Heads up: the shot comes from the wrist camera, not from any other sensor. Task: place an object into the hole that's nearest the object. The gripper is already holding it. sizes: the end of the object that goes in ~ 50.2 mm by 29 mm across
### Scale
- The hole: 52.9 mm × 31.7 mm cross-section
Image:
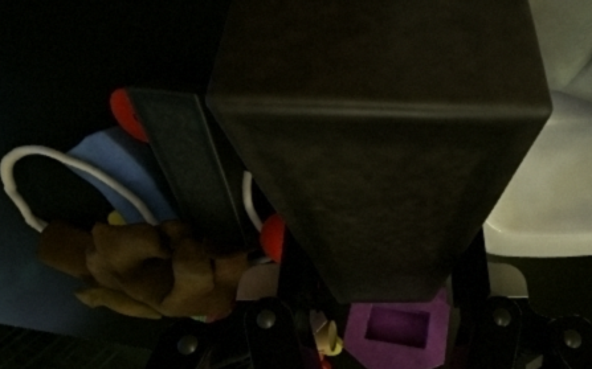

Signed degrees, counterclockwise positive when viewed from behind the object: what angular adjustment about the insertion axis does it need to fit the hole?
-10
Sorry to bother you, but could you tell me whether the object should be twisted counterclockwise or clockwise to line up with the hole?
Clockwise
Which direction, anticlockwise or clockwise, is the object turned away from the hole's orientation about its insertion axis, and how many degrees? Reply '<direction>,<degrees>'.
anticlockwise,10
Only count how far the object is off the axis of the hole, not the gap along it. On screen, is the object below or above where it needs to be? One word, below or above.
above
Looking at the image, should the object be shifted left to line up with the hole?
No
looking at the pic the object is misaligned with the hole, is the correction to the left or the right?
to the right
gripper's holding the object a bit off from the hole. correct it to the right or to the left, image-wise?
to the right
